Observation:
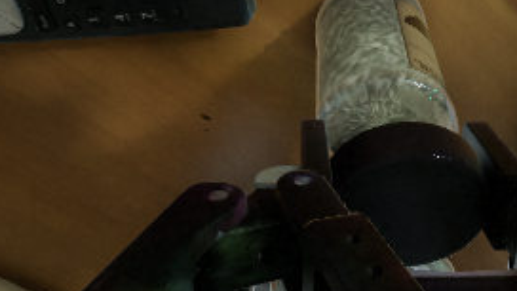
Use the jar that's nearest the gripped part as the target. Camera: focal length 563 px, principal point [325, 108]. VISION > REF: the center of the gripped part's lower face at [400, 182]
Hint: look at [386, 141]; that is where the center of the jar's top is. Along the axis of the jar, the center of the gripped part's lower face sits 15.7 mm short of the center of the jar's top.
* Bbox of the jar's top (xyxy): [314, 81, 458, 192]
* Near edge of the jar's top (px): [376, 82]
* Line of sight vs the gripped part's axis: 45.8°
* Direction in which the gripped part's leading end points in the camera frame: [-0.03, -0.61, 0.79]
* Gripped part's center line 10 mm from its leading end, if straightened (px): [405, 208]
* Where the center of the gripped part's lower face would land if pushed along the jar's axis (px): [394, 146]
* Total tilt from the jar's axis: 1.7°
